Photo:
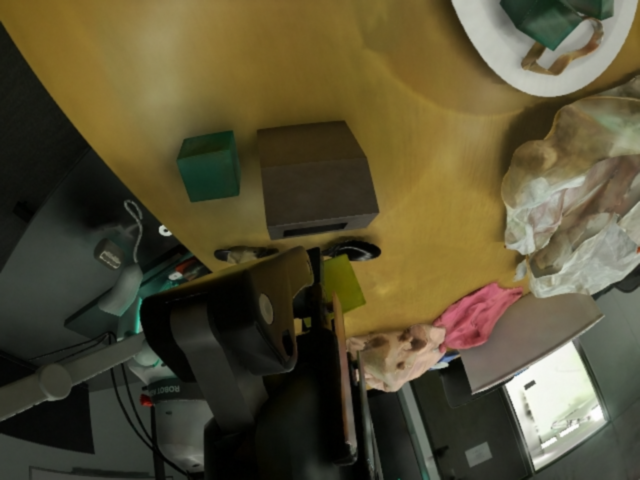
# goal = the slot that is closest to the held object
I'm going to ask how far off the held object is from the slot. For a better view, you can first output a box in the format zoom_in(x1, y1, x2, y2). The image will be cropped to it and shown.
zoom_in(240, 200, 390, 350)
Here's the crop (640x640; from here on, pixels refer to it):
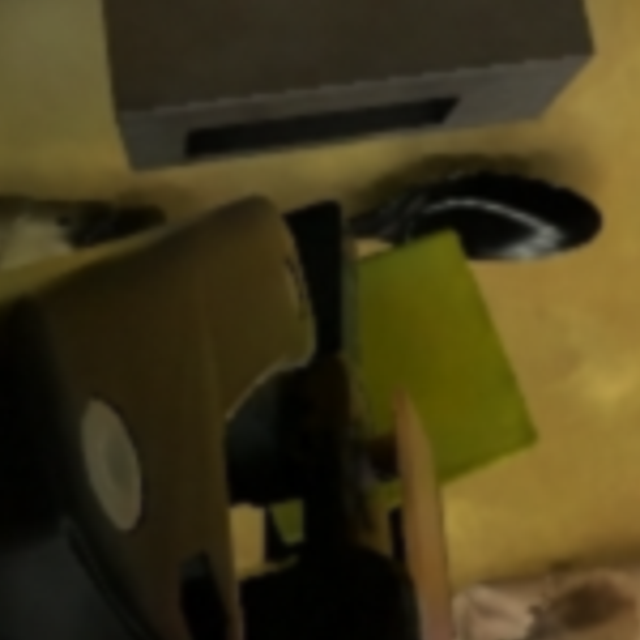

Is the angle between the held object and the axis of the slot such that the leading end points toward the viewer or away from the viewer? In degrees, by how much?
0 degrees

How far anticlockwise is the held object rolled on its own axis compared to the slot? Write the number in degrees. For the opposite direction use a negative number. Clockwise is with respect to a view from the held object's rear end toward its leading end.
10

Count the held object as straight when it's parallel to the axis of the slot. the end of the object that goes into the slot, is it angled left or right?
left

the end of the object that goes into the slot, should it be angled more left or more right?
right

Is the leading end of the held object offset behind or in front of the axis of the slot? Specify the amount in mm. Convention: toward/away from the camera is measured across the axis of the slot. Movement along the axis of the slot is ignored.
Can't tell exactly from this view: somewhere between 11 mm in front and 1 mm in front. A closer look or another angle would help.

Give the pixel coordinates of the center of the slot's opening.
(320, 127)

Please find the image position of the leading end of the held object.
(327, 273)

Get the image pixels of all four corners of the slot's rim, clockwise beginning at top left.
(182, 131), (462, 94), (443, 124), (185, 158)

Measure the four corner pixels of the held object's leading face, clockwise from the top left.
(196, 317), (450, 219), (449, 232), (213, 323)

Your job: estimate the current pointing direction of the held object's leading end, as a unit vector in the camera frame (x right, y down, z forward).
[-0.35, -0.91, 0.19]

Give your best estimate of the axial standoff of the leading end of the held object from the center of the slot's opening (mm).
19

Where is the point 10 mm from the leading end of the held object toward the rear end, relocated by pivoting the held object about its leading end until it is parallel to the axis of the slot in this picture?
(340, 354)

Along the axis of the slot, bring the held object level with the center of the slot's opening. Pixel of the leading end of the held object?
(303, 123)

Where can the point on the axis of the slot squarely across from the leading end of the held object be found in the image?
(343, 274)
